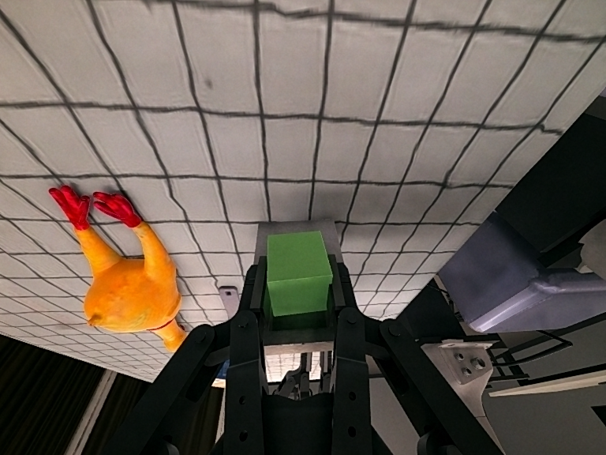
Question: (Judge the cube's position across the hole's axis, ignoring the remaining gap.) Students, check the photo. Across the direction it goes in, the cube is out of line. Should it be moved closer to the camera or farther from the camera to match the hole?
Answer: Closer

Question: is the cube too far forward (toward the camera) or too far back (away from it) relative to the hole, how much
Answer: too far back, 4 mm

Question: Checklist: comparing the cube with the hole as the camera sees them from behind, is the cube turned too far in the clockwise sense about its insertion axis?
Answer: No

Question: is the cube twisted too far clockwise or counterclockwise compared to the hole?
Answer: counterclockwise

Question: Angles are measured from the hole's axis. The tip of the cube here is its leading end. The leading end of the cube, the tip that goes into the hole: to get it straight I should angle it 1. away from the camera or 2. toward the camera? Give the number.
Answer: 1

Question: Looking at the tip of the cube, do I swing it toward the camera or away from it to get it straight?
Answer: Away

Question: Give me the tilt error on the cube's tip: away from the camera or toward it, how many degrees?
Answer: Toward the camera, 5.7°

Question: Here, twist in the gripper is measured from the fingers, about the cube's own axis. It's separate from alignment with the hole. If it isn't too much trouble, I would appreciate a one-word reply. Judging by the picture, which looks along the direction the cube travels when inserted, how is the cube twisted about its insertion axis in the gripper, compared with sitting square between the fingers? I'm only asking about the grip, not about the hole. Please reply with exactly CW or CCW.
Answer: CCW

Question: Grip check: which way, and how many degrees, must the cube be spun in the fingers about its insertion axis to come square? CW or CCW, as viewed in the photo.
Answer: CW 5.5°

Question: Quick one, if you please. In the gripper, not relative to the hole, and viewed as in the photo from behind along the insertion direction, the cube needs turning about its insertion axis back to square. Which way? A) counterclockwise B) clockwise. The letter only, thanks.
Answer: B
